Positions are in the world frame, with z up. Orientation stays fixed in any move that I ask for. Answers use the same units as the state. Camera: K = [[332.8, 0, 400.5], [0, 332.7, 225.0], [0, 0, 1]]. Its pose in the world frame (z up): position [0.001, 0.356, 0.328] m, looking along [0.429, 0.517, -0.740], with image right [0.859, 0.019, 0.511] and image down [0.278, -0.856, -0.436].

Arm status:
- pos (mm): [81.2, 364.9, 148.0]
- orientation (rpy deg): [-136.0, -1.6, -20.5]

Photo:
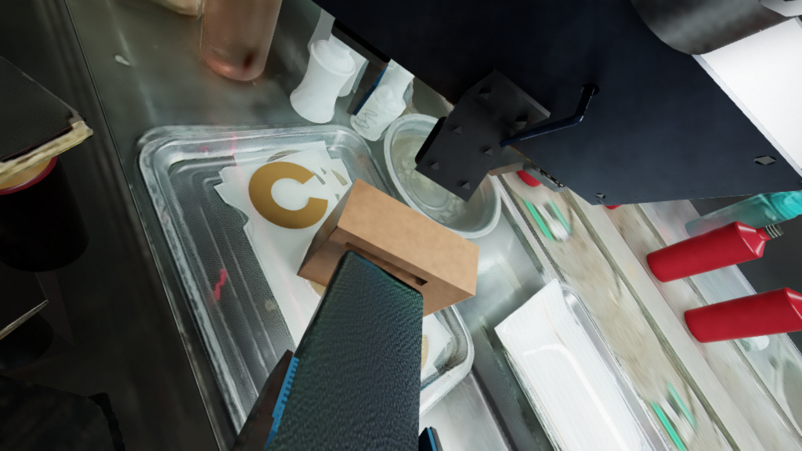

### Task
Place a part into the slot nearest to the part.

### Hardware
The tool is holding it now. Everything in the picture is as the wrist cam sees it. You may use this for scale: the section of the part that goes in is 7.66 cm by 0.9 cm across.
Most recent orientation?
[-136.0, -1.6, -20.5]

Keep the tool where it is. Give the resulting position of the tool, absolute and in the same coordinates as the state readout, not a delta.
[81.2, 364.9, 148.0]
